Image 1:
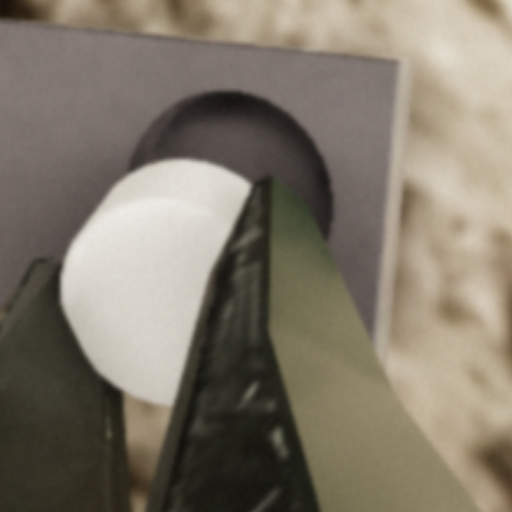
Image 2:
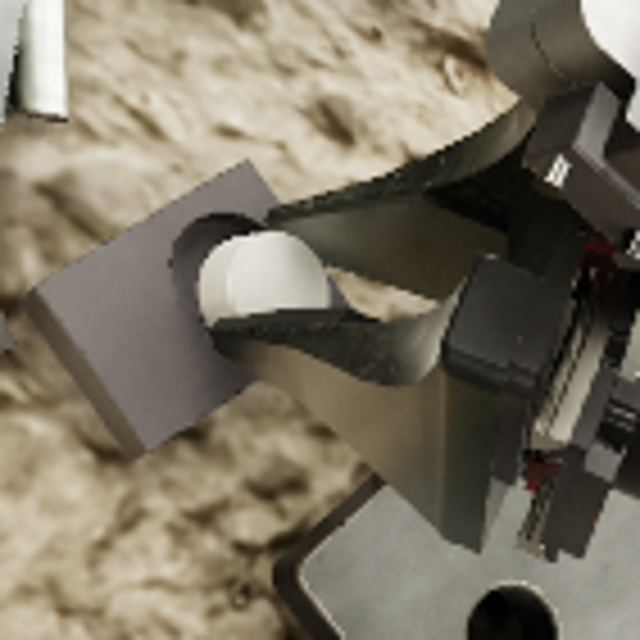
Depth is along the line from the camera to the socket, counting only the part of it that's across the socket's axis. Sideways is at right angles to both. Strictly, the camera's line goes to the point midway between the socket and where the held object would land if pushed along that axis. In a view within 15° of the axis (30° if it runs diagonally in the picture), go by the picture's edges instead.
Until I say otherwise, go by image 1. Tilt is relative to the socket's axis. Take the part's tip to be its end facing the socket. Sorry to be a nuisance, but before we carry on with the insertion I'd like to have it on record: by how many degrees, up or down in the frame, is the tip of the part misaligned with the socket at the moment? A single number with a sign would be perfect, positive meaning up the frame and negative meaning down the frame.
+15°

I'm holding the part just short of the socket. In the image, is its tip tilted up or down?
Up

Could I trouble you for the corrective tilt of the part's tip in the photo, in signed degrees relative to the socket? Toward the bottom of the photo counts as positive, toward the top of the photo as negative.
+15°

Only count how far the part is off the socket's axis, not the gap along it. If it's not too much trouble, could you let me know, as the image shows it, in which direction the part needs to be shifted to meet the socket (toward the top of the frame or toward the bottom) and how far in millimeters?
Toward the top of the frame, 4 mm

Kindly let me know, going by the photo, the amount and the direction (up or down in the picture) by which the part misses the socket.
Down, 4 mm

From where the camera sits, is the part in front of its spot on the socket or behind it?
behind
